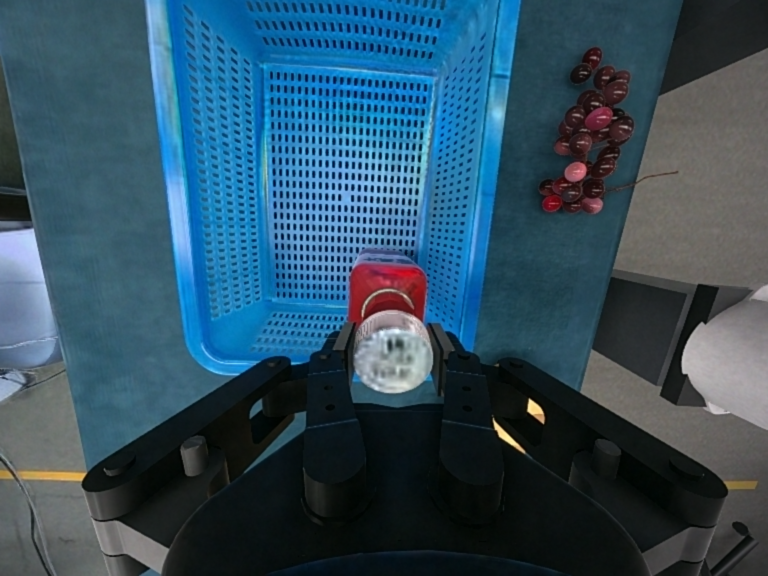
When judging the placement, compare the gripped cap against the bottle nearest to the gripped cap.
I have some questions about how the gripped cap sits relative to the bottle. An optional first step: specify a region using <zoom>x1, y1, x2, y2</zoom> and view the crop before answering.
<zoom>300, 260, 450, 410</zoom>
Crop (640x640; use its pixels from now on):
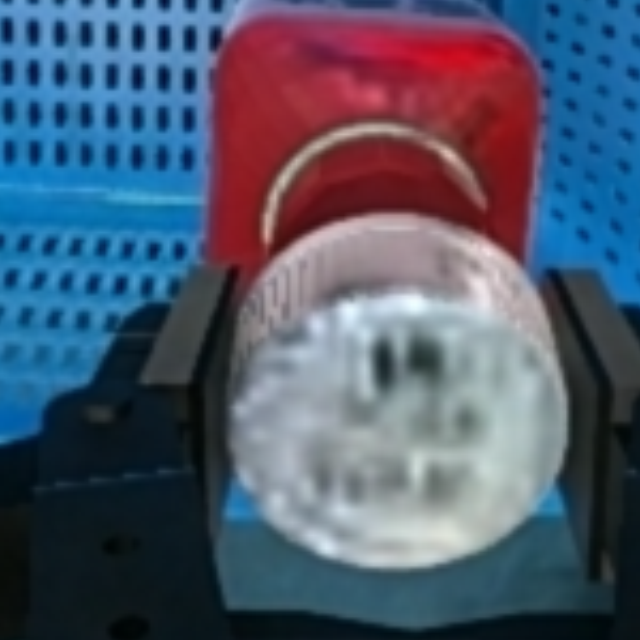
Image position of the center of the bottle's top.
(384, 277)
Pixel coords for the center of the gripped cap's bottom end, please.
(392, 356)
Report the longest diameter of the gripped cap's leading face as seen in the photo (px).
317
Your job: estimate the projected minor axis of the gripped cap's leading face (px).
269
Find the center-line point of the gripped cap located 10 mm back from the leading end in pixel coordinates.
(394, 404)
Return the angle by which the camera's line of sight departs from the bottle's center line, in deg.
21
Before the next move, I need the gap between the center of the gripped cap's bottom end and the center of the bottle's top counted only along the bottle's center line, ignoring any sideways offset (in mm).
18.4
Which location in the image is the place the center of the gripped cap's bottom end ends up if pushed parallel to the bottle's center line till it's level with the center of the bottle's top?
(383, 300)
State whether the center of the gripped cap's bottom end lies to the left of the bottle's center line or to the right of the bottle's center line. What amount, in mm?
0.6 mm left
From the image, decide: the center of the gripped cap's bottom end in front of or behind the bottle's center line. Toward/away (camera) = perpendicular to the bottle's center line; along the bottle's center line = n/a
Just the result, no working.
behind
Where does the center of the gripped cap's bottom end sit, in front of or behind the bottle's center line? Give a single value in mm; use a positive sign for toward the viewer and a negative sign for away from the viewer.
-3.4
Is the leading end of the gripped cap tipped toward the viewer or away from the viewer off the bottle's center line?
toward
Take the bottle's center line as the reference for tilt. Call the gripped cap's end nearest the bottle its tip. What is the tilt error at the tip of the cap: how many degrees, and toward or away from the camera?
9° toward the camera
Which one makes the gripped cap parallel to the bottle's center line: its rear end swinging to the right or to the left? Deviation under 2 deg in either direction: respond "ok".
right
